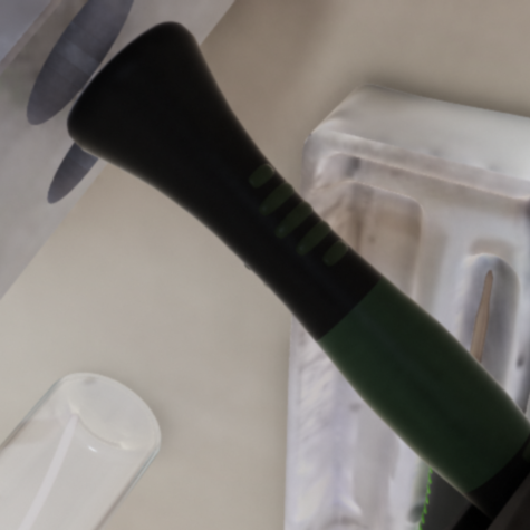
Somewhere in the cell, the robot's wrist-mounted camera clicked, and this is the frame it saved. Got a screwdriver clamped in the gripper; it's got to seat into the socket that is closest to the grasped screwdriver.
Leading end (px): (114,68)
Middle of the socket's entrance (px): (83,49)
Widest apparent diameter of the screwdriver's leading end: 154 px
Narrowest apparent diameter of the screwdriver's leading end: 38 px
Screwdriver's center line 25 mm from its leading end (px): (275,232)
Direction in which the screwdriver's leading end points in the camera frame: [-0.69, -0.70, -0.20]
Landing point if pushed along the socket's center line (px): (95,55)
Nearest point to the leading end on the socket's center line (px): (102,64)
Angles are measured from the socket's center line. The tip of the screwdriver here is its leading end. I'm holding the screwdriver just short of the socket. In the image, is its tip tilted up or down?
Up
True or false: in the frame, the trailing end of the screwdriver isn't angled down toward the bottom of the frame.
False
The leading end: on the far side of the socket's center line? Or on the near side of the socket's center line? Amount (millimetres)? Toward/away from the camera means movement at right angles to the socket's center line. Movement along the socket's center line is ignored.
6 mm to the far side
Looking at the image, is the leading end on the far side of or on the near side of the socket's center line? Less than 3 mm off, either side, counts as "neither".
Far side
